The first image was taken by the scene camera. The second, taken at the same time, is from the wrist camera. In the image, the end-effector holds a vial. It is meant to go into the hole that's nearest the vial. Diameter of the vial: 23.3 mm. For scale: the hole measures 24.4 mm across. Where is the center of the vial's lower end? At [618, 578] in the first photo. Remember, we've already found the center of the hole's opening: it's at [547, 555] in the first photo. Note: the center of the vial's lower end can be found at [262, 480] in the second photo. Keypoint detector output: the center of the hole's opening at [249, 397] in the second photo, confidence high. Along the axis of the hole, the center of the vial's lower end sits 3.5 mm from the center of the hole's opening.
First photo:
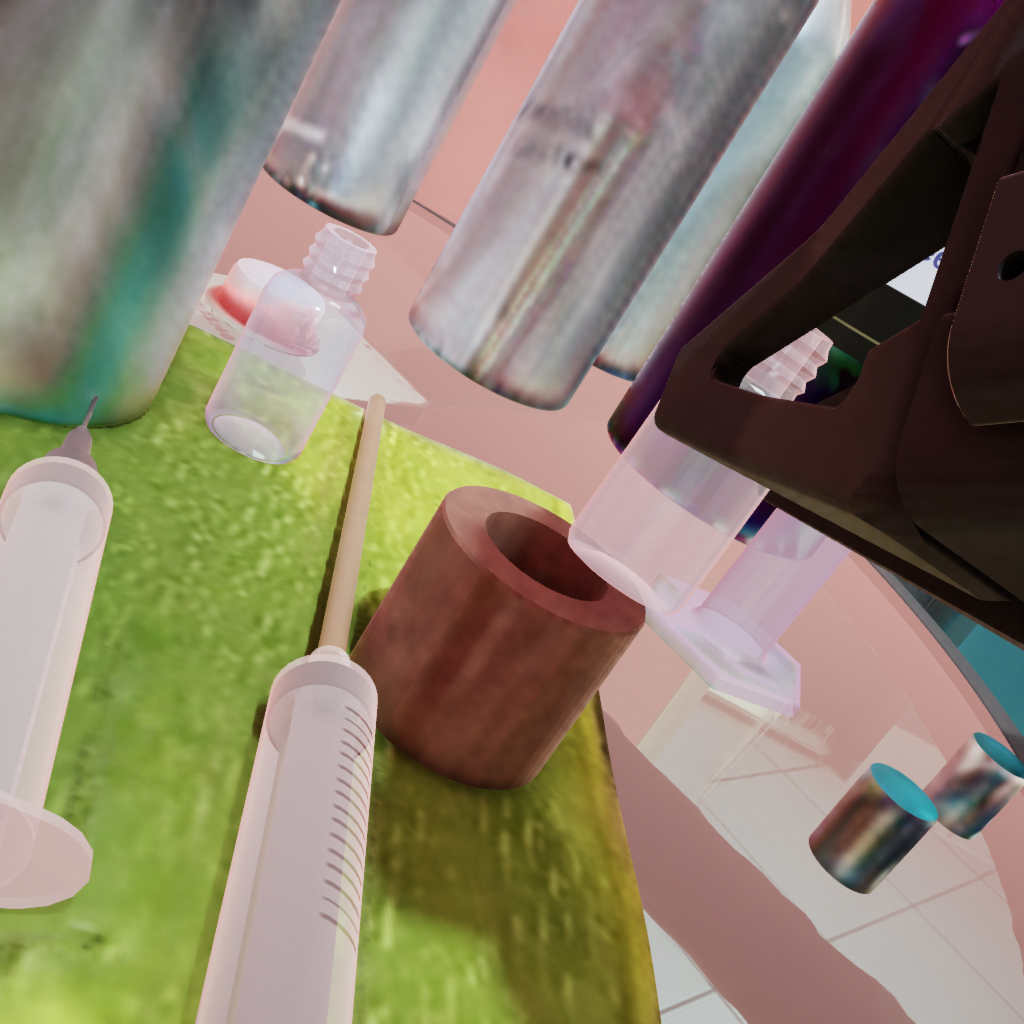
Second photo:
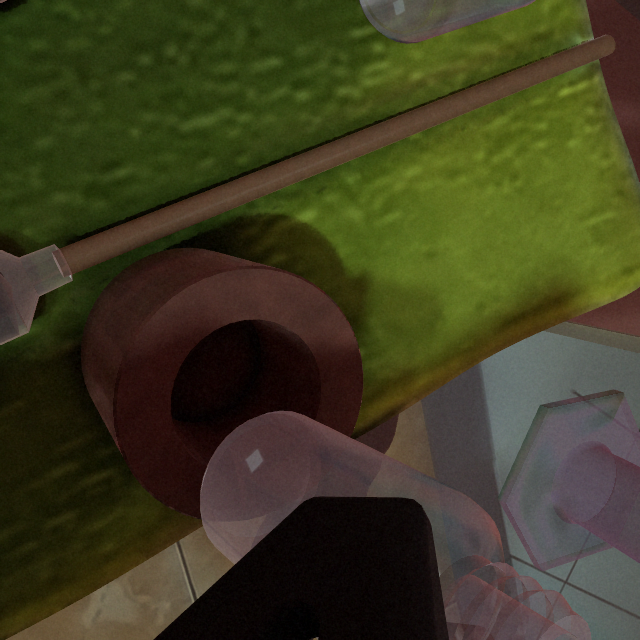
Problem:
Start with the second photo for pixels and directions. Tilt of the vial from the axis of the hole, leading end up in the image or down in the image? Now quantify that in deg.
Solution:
Up, 1 deg
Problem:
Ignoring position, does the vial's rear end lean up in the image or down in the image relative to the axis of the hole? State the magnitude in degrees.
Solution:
Down, 1 deg
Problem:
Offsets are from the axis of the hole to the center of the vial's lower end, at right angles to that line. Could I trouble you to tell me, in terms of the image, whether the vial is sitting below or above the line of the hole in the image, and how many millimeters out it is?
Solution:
Below, 12.2 mm
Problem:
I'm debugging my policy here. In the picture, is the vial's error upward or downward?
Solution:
Downward
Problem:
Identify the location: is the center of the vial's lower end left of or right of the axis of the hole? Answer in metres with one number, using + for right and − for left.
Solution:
0.0005
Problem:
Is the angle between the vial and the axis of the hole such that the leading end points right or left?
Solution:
Left
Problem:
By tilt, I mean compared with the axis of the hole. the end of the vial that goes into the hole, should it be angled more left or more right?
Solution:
right
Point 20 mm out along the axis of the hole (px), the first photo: [608, 461]
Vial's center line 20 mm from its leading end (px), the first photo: [687, 483]
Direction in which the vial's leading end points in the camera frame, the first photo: [-0.56, 0.81, 0.18]
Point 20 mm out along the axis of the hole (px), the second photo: [303, 439]
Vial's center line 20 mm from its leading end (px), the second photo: [343, 535]
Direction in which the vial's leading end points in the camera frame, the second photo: [-0.59, -0.17, 0.79]
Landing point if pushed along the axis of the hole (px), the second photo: [254, 472]
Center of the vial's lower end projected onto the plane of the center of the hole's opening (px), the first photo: [607, 594]
